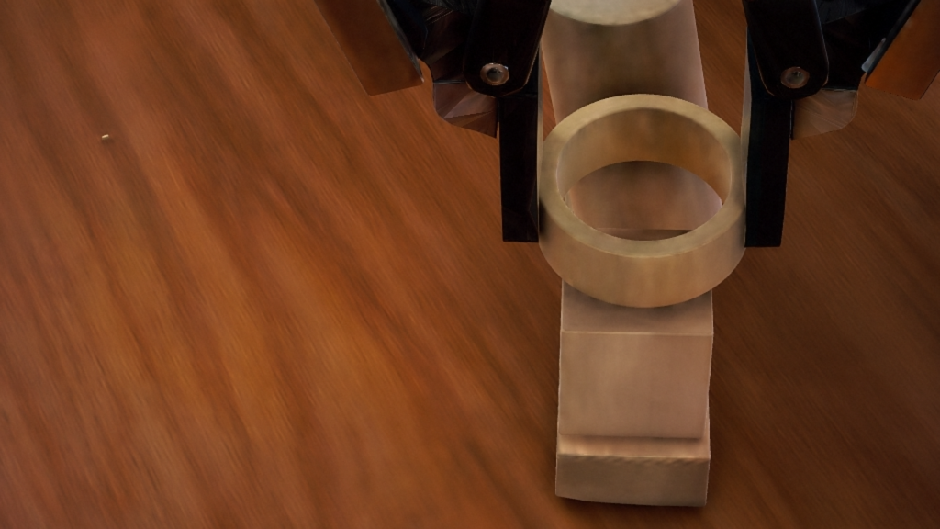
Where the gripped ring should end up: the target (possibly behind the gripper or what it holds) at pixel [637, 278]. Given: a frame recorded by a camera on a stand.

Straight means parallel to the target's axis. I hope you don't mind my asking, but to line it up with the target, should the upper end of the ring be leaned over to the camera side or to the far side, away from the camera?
Far side
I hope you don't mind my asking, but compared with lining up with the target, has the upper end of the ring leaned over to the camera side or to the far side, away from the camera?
Camera side
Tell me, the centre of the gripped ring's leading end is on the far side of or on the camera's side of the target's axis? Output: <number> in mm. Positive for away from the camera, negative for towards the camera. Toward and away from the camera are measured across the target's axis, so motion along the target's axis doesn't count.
9
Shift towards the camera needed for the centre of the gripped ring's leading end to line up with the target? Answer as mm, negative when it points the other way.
9
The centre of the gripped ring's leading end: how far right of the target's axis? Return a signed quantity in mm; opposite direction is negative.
0
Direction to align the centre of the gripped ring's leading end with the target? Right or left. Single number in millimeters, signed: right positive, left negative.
0
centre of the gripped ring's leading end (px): (642, 226)
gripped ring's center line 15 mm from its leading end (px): (643, 173)
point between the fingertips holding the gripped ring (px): (641, 215)
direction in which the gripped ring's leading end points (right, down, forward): [0.03, 0.64, 0.77]
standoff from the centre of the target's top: 5 mm
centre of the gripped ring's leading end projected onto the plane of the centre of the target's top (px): (641, 246)
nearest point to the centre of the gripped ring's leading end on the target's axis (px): (638, 257)
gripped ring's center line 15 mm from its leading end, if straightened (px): (645, 166)
